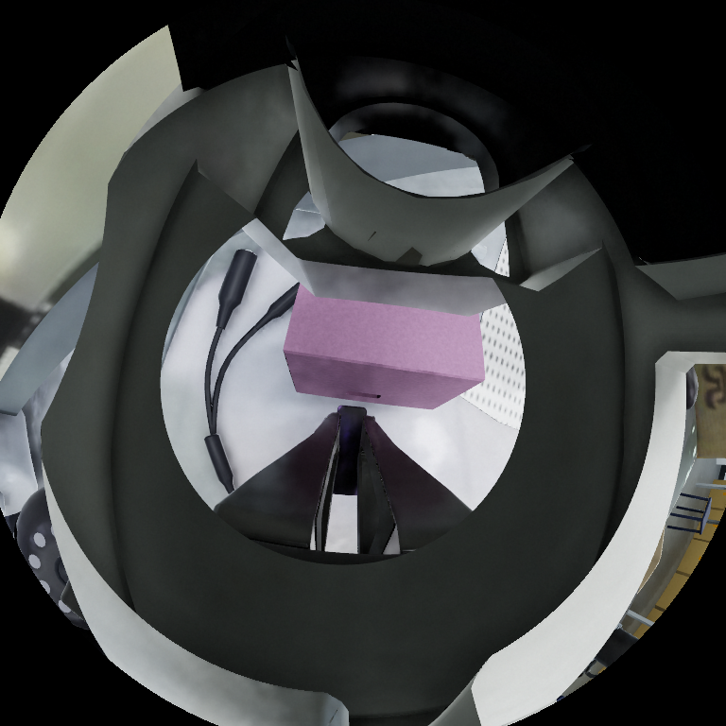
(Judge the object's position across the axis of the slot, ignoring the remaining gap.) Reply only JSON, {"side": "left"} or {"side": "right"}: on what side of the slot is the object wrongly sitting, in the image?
{"side": "left"}

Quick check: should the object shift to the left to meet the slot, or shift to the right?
It should shift to the right.

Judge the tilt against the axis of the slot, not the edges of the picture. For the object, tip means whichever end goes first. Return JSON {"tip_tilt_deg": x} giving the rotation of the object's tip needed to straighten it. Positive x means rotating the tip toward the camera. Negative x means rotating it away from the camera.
{"tip_tilt_deg": -9}

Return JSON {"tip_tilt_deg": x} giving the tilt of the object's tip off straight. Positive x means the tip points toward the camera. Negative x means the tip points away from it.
{"tip_tilt_deg": 9}

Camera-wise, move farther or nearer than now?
Nearer

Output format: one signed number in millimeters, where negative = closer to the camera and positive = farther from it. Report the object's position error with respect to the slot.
2.8
